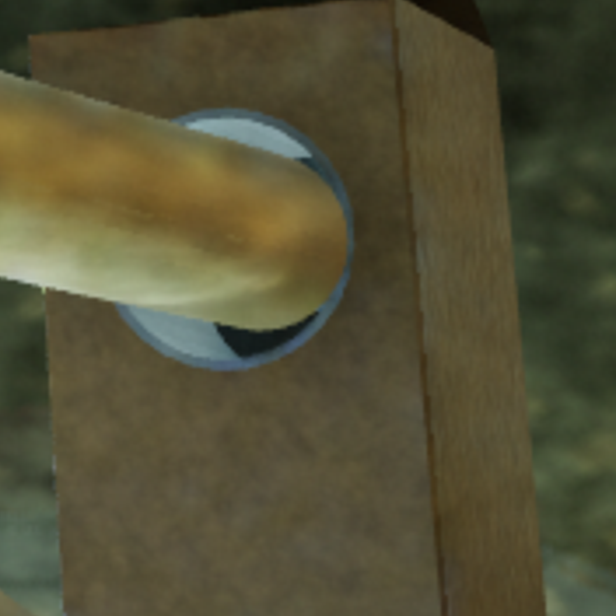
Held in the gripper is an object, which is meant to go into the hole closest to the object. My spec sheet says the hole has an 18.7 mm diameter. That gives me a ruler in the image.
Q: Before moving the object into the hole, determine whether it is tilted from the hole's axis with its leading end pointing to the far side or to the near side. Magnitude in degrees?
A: 1° to the near side
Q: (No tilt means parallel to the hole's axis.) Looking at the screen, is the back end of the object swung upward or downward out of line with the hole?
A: downward
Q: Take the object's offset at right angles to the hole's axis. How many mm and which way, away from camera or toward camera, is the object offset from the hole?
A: 8 mm toward the camera.
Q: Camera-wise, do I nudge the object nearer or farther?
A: farther
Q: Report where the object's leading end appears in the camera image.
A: (267, 243)
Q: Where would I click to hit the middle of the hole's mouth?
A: (223, 238)
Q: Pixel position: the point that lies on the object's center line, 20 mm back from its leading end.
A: (156, 212)
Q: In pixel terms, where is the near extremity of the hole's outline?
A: (338, 280)
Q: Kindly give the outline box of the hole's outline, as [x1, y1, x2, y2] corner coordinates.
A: [106, 117, 343, 360]
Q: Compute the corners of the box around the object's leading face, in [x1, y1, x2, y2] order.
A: [182, 155, 354, 331]
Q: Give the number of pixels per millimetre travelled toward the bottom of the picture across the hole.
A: 12.9
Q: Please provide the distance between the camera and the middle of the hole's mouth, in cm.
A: 31.1 cm
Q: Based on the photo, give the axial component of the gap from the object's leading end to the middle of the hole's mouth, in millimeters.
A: 11
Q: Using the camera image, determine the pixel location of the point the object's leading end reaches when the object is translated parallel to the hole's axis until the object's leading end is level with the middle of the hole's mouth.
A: (319, 262)
